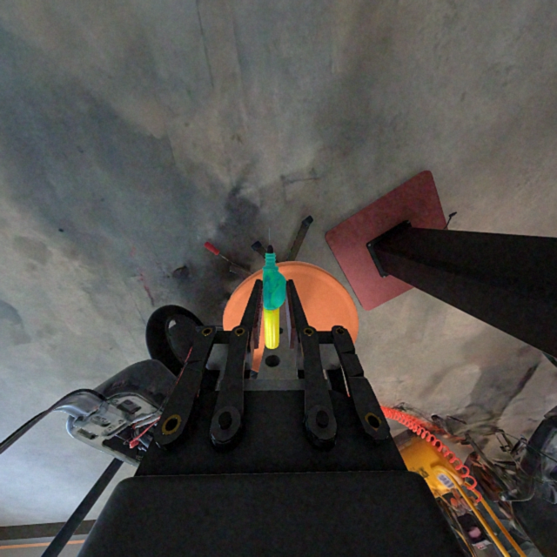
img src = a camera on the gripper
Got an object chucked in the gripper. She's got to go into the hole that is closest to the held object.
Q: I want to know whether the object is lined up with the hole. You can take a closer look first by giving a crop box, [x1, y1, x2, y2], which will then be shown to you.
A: [210, 290, 340, 420]
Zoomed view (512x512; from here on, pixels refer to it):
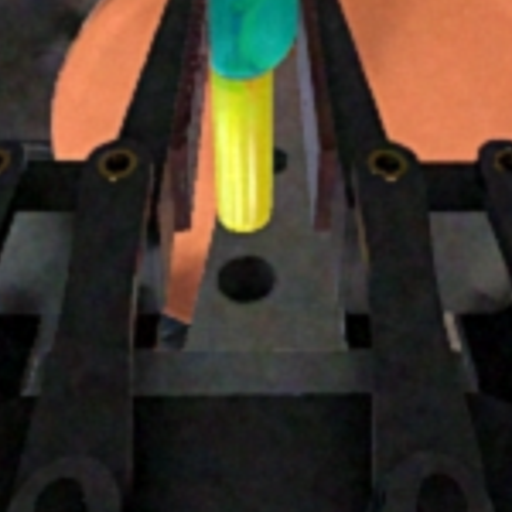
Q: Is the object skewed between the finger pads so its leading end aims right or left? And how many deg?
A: Right, 1°
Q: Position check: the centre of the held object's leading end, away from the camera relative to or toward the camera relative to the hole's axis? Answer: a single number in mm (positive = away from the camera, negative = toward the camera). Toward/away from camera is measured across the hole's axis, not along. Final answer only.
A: -12.6
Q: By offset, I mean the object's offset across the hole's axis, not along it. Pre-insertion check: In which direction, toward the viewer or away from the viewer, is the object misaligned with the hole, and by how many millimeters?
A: Toward the viewer, 12.6 mm
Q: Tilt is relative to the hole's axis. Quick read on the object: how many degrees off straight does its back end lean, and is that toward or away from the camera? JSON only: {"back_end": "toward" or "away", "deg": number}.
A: {"back_end": "away", "deg": 4}
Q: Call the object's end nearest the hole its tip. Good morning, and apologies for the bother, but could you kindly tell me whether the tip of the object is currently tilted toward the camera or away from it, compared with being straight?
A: Toward
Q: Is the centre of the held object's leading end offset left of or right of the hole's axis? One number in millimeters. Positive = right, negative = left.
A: 0.2
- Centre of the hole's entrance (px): [246, 278]
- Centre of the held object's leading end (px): [245, 221]
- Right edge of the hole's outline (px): [275, 276]
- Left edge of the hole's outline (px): [217, 280]
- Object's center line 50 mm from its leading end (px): [241, 64]
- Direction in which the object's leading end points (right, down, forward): [0.01, 0.96, 0.27]
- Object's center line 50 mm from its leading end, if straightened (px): [239, 70]
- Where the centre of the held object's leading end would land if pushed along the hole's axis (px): [248, 311]
